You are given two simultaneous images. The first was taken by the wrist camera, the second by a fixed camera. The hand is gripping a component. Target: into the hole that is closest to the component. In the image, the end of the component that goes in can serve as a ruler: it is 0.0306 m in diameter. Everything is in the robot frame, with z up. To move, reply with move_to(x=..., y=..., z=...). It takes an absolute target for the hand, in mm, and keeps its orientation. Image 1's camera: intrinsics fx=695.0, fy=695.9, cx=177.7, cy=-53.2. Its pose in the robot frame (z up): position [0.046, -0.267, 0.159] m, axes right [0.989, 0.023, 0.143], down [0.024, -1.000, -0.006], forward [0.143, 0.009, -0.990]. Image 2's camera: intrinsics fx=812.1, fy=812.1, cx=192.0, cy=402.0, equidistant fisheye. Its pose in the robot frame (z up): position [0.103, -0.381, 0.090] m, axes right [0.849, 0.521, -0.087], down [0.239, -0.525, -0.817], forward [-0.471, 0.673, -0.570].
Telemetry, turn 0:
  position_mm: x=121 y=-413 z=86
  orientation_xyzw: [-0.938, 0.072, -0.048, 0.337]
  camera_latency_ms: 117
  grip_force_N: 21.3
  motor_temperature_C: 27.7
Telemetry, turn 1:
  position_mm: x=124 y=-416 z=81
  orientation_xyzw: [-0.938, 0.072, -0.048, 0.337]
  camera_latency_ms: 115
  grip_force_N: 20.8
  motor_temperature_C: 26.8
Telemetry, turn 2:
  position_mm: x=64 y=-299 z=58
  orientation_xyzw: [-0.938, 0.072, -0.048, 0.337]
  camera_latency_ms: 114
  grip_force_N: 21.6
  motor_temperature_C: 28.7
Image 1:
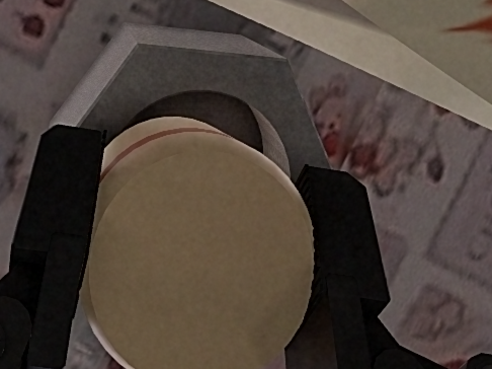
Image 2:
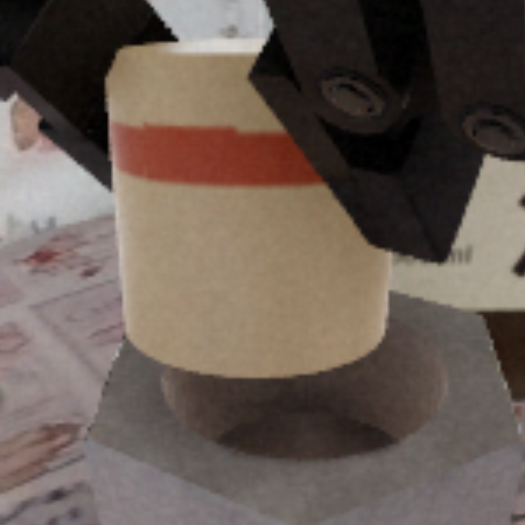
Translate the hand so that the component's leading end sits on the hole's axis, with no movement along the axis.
move_to(x=69, y=-297, z=58)
